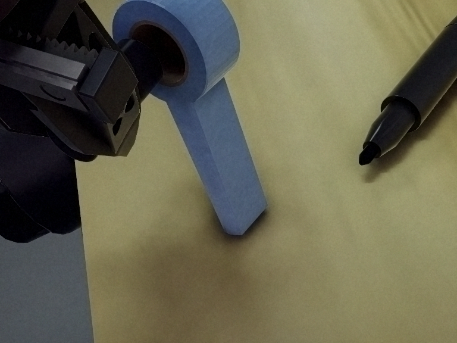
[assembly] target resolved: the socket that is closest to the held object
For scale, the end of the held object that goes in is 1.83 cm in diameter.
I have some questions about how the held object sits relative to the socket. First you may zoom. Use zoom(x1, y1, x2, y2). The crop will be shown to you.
zoom(80, 0, 210, 130)
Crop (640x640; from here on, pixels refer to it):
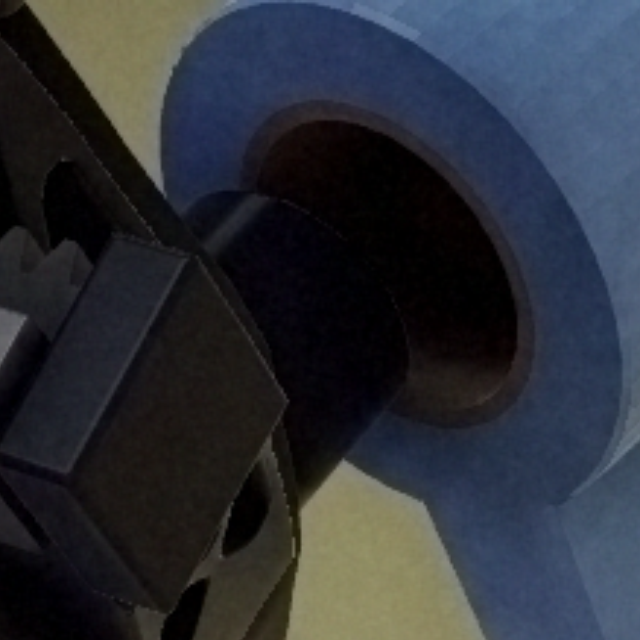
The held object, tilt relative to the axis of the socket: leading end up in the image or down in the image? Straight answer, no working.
Up
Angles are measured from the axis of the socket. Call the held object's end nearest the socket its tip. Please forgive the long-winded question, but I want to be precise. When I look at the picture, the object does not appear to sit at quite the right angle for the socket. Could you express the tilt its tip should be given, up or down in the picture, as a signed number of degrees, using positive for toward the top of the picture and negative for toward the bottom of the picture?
-8°
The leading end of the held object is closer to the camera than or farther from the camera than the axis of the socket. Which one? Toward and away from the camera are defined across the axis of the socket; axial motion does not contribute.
Farther
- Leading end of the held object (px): (295, 297)
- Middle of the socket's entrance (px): (384, 268)
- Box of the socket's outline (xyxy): [255, 119, 517, 410]
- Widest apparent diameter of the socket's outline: 333 px
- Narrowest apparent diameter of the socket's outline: 201 px
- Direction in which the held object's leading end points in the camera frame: [0.49, -0.69, 0.53]
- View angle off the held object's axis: 56 degrees
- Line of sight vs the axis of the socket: 52 degrees
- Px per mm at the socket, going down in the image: 15.7
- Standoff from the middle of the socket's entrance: 3 mm
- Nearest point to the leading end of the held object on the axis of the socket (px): (359, 288)
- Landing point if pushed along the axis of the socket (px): (320, 277)
